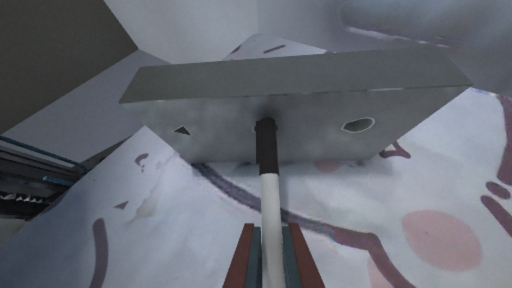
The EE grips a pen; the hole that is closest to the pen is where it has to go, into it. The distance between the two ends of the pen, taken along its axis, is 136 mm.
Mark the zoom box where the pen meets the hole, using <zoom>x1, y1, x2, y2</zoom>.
<zoom>220, 70, 340, 190</zoom>
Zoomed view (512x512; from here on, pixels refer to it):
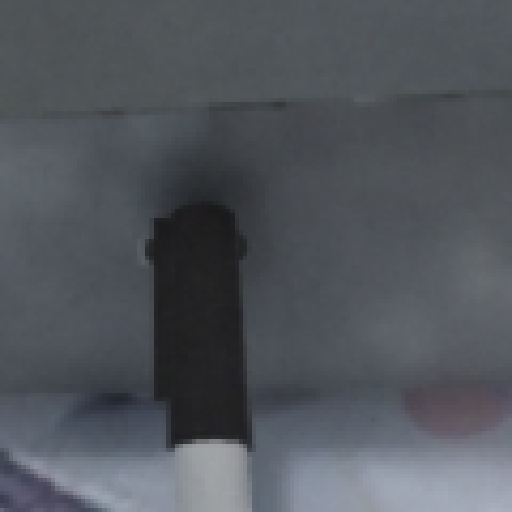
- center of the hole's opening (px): (196, 249)
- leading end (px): (194, 217)
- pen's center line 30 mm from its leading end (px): (201, 418)
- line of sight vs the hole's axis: 55 deg
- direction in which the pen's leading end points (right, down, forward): [0.00, -0.92, 0.39]
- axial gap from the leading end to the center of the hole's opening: 1.9 mm
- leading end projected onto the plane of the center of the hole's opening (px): (194, 207)

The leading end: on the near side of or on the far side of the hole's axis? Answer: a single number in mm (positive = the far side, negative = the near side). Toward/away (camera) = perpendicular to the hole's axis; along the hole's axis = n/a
-11.0

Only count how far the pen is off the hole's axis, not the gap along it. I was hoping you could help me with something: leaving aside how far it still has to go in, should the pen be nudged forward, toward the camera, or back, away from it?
back

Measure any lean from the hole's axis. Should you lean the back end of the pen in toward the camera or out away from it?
toward

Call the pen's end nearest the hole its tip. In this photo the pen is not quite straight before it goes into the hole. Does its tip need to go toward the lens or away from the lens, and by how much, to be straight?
Away from the lens, 6°

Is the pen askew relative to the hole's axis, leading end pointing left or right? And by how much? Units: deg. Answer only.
left, 1 deg
